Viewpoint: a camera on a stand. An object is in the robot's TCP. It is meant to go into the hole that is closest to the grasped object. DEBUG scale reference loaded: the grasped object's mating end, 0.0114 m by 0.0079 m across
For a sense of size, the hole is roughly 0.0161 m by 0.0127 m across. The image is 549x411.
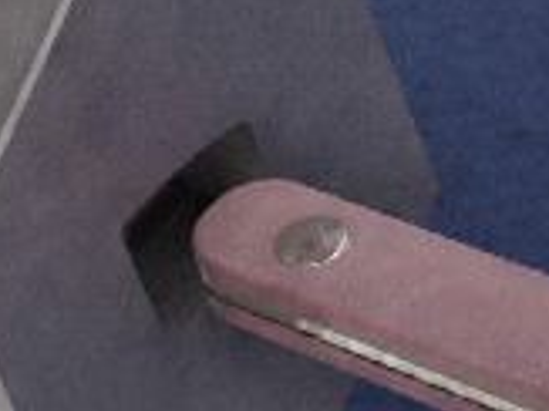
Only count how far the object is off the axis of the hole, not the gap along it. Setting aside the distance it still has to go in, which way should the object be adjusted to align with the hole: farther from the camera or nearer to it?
Nearer

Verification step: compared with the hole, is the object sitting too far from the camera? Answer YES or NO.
YES

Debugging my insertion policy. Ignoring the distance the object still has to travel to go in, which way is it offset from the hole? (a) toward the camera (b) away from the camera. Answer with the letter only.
b

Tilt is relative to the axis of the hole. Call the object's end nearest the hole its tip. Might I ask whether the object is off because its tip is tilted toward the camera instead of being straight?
Yes

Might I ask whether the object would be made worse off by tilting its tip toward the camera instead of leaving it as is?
Yes

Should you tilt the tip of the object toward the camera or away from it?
away

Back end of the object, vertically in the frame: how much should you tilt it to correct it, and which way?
4°, up
